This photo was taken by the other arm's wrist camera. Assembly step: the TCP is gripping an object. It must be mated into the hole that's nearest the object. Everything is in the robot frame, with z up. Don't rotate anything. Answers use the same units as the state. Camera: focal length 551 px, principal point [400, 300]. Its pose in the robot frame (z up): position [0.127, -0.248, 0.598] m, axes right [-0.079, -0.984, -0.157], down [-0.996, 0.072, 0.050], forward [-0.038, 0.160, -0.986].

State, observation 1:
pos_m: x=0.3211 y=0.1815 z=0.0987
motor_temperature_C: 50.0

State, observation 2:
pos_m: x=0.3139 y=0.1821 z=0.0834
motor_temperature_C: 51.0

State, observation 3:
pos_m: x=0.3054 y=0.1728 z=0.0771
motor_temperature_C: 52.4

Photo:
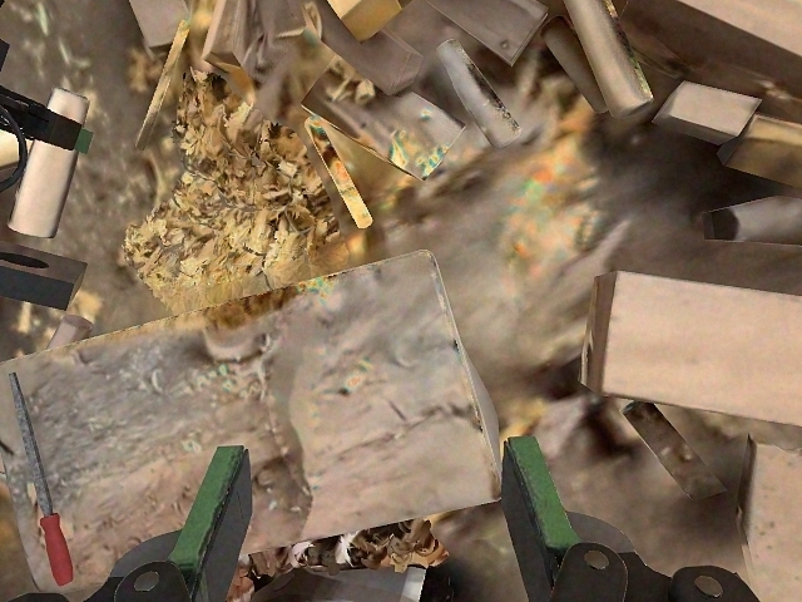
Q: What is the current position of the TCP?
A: x=0.3054 y=0.1728 z=0.0771
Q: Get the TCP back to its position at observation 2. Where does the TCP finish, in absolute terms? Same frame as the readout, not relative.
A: x=0.3139 y=0.1821 z=0.0834
